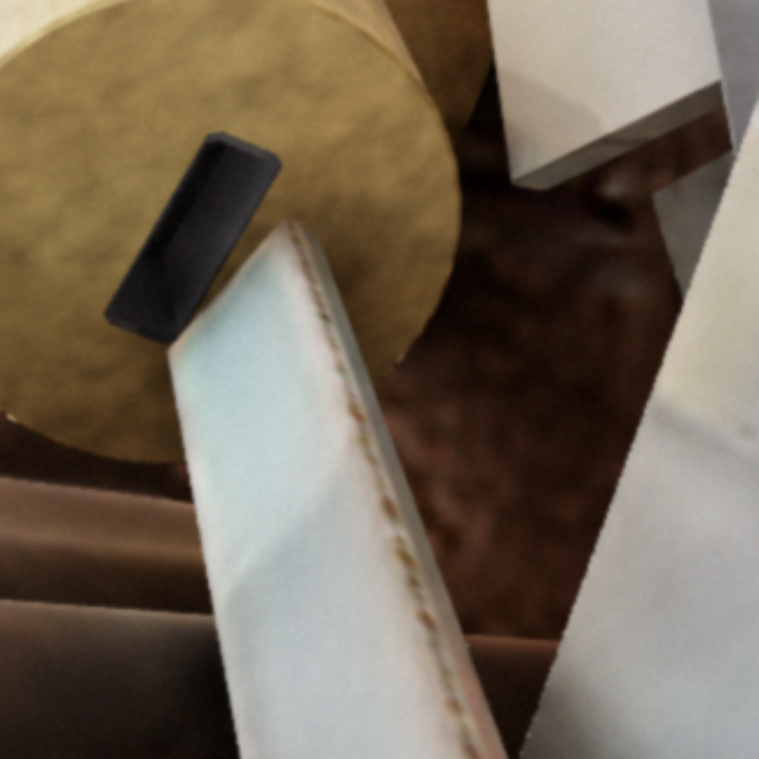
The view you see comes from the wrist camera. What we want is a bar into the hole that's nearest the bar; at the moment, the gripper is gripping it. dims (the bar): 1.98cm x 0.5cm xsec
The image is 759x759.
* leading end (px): [243, 299]
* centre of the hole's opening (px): [192, 240]
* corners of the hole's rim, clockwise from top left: [210, 136], [279, 165], [175, 339], [106, 313]
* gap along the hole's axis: 4.3 mm
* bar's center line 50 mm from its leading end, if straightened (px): [327, 627]
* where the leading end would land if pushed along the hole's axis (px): [237, 277]
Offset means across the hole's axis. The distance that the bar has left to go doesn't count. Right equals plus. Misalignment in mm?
3.7 mm
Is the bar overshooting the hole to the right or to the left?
right
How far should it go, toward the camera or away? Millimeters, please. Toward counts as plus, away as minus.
+5.6 mm
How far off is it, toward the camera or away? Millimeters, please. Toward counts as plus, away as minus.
-5.6 mm
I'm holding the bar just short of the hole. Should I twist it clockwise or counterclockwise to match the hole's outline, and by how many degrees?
Counterclockwise, 12 degrees.
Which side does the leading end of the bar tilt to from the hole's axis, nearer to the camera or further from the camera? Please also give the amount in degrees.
further, 5°
